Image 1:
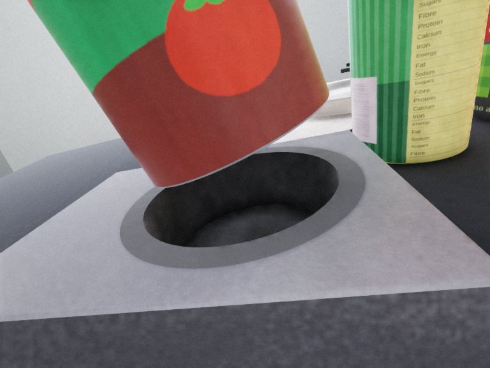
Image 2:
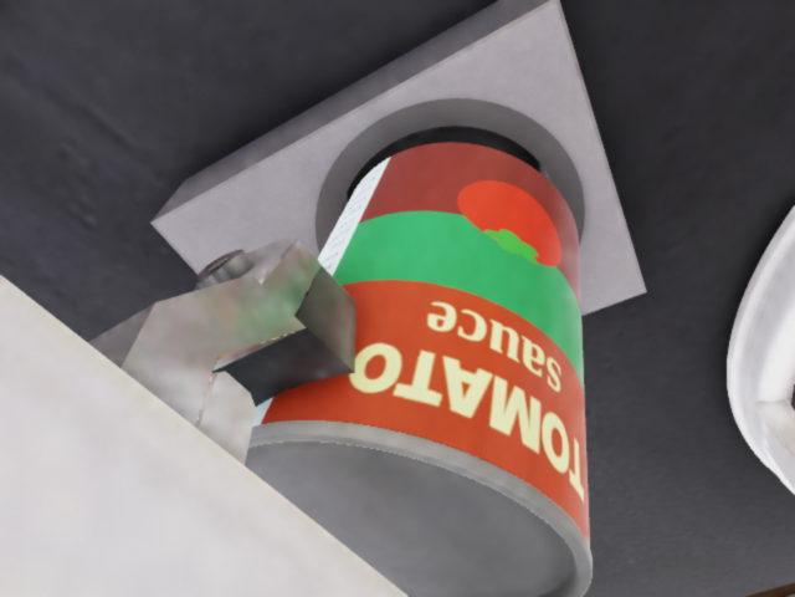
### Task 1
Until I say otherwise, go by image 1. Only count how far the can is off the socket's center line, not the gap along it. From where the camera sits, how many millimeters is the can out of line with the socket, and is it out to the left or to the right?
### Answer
3.7 mm, to the right

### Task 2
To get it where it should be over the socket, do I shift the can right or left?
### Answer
left

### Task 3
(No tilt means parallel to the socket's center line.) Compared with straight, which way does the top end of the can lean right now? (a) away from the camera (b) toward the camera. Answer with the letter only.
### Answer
a

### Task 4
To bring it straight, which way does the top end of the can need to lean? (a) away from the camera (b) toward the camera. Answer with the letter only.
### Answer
b

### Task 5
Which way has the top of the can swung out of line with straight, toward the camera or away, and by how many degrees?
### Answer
Away from the camera, 3°

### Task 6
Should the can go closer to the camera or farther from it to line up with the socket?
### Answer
Closer

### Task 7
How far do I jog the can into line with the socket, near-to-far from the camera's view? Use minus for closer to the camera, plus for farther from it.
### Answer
-3.6 mm

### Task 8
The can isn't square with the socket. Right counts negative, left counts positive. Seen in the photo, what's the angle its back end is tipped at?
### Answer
14°
